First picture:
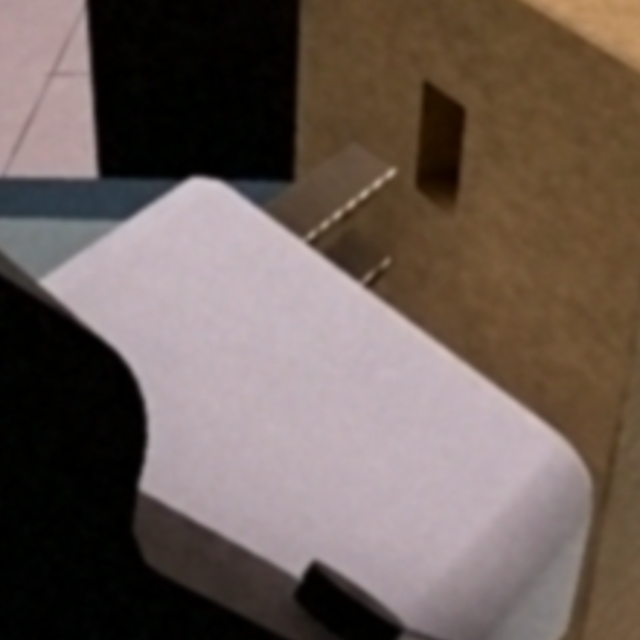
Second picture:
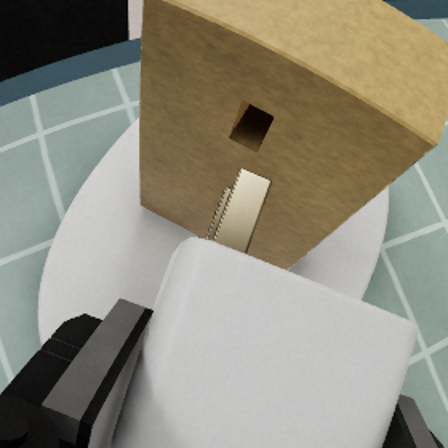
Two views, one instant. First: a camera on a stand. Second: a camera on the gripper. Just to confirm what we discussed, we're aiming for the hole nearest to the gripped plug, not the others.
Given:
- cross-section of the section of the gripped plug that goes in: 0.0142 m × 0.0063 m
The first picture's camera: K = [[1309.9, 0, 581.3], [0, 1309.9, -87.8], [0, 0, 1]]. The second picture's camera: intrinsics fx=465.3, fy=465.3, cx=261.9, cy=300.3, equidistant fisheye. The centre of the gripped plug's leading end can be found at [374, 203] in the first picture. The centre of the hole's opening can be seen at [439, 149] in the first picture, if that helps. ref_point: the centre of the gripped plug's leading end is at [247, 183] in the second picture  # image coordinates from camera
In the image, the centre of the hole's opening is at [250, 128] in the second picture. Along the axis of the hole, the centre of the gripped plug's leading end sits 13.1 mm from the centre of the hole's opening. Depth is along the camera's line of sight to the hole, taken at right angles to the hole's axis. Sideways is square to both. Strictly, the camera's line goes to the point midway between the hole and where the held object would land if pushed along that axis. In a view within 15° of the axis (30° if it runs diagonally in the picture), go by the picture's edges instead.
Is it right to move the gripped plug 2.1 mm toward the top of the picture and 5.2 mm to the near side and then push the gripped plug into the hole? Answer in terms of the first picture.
Not yet. That move goes the wrong way. Swing the gripped plug's rear end 11° toward the top of the picture, pivoting on its leading end. Turn it 6° counterclockwise, as seen from its rear end. Move the gripped plug 2.1 mm toward the top of the picture and 5.2 mm to the far side. Then push it straight in.
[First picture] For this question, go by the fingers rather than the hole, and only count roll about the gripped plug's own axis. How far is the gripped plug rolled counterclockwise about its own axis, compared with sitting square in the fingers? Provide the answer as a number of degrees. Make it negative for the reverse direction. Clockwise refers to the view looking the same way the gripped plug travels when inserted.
-7
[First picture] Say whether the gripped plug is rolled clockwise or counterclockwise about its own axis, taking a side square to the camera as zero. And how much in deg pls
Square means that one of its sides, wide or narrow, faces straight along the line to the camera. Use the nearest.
counterclockwise, 31°
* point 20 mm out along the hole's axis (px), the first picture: [285, 223]
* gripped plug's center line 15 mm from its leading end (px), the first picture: [259, 295]
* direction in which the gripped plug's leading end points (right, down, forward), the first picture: [0.59, -0.40, 0.70]
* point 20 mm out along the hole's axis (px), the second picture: [204, 204]
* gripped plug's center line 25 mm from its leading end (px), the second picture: [201, 309]
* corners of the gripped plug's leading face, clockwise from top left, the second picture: [240, 165], [273, 180], [252, 199], [224, 187]
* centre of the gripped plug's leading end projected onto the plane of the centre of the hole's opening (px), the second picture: [275, 134]
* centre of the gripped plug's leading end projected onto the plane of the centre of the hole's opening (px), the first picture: [472, 155]
